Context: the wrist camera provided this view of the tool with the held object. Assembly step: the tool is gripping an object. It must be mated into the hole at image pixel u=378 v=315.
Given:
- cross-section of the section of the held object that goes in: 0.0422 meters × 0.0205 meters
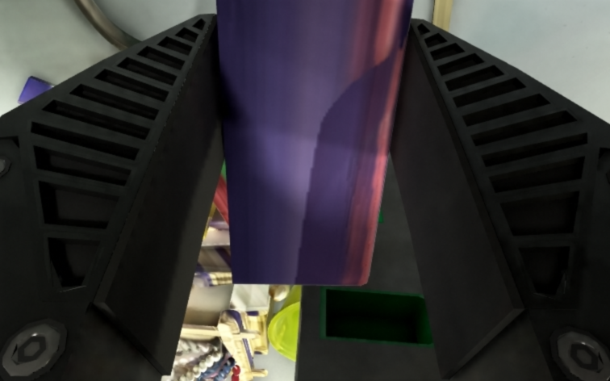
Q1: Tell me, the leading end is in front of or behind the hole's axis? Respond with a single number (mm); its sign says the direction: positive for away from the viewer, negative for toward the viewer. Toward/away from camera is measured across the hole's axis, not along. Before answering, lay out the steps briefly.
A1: Leading end at (300, 266), hole at (378, 315)
Gap along the axis ≈ 36.2 mm
Pushed straight in, it lands at (295, 323)
Its miss has a component of 30.2 px toward the viewer
Scale that way ≈ 2.24 px/mm
Offset = 30.2 / 2.24 = 13.5 mm
=> -13.5
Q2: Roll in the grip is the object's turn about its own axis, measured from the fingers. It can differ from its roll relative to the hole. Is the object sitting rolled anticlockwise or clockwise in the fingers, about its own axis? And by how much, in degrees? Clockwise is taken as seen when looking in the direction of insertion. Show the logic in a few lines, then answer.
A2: Across its leading end, its midline runs from (236, 266) to (362, 266)
Square in the fingers, that would run from (237, 263) to (362, 268)
So it's rolled about 3° anticlockwise
=> anticlockwise, 3 degrees
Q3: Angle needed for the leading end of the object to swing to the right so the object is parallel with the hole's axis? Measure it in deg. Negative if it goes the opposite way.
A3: -3
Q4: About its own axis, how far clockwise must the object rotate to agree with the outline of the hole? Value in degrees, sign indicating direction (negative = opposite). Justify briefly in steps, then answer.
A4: Across its leading end, its midline runs from (236, 266) to (362, 266)
Matched to the hole, that would run from (237, 262) to (362, 270)
So it's rolled about 5° anticlockwise
=> 5
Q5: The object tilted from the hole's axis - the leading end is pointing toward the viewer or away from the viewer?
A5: toward
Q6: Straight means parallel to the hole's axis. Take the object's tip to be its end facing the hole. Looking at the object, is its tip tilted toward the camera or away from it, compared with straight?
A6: toward
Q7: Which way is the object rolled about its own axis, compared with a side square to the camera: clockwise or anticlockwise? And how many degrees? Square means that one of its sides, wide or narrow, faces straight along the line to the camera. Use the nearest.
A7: anticlockwise, 4 degrees
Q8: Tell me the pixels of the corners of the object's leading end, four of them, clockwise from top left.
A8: (239, 245), (357, 246), (367, 288), (232, 288)
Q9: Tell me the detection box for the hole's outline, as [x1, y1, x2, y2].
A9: [325, 289, 436, 345]
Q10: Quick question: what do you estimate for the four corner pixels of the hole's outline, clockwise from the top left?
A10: (326, 289), (425, 297), (436, 345), (325, 336)
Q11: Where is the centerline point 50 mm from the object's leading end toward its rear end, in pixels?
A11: (307, 125)
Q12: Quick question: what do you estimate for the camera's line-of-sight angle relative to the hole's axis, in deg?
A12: 34 degrees
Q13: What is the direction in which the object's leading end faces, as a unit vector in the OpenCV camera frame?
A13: [-0.05, 0.84, 0.54]
